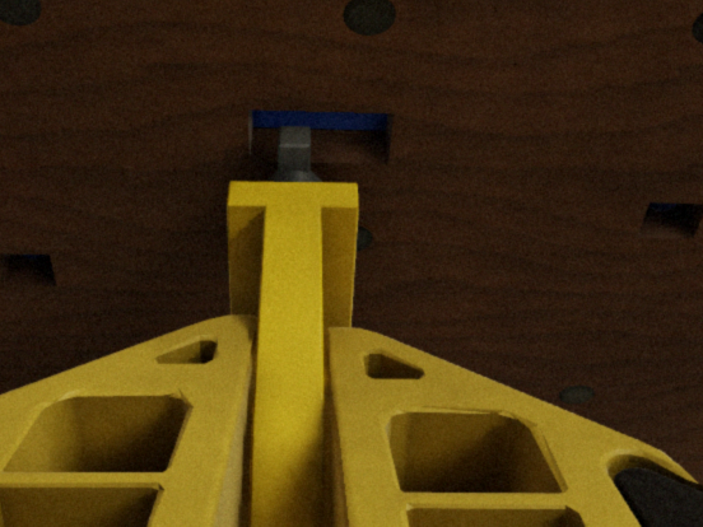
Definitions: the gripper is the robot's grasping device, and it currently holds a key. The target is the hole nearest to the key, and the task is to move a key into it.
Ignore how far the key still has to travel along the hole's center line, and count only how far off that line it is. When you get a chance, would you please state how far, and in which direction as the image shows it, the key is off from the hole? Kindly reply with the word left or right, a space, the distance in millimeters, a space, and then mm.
left 3 mm
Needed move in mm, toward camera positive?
5 mm
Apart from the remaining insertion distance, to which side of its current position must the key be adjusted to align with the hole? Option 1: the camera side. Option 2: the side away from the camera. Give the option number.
1
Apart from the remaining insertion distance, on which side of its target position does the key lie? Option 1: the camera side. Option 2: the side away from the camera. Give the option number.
2
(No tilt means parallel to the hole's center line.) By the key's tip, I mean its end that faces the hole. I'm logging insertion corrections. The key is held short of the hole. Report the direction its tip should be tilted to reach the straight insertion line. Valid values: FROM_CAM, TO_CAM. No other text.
TO_CAM
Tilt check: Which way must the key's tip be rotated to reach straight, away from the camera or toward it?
The tip must be rotated 7° toward the camera.
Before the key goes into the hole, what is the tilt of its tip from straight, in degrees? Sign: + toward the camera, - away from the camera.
-7°
